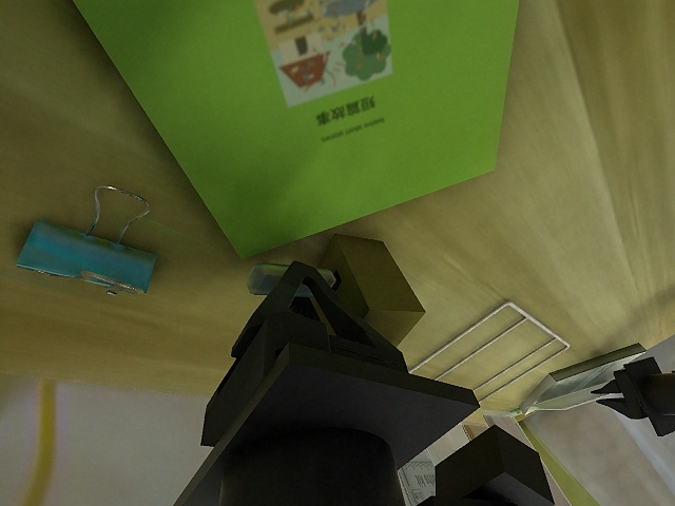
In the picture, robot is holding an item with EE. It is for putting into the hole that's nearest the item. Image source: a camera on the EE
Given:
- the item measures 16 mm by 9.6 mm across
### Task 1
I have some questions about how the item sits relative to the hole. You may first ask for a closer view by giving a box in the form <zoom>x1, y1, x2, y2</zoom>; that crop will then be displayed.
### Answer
<zoom>200, 200, 350, 350</zoom>
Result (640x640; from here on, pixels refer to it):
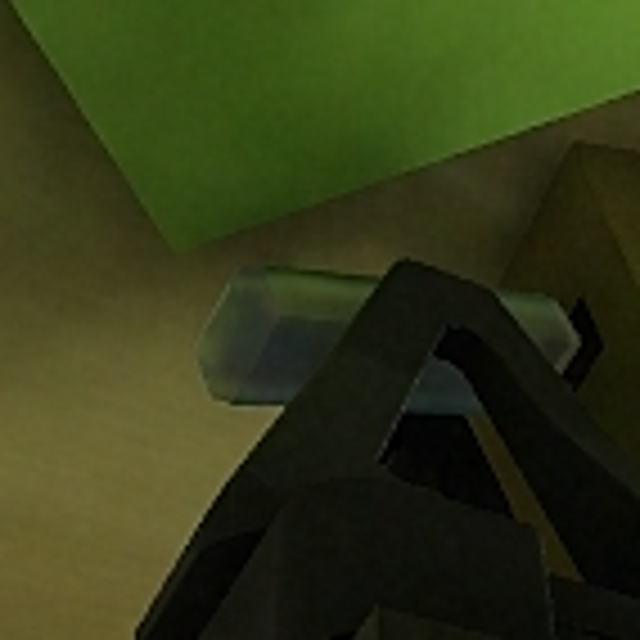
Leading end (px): [547, 357]
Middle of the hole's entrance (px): [569, 360]
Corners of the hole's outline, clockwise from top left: [582, 293], [604, 345], [556, 427], [536, 374]
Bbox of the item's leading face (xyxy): [510, 297, 586, 416]
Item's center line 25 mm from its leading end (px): [399, 346]
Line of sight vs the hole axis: 60.8 degrees
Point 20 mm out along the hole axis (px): [441, 349]
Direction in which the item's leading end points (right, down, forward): [0.76, 0.12, 0.64]
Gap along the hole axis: 2.8 mm
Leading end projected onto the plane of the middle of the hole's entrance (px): [564, 358]

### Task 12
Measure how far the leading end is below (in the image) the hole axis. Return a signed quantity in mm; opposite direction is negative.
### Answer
-0.2

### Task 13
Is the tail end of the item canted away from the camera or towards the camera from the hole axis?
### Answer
Towards

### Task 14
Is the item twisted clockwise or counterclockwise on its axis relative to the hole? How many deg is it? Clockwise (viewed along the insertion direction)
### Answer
1.5 degrees counterclockwise
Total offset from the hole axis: 1.5 mm
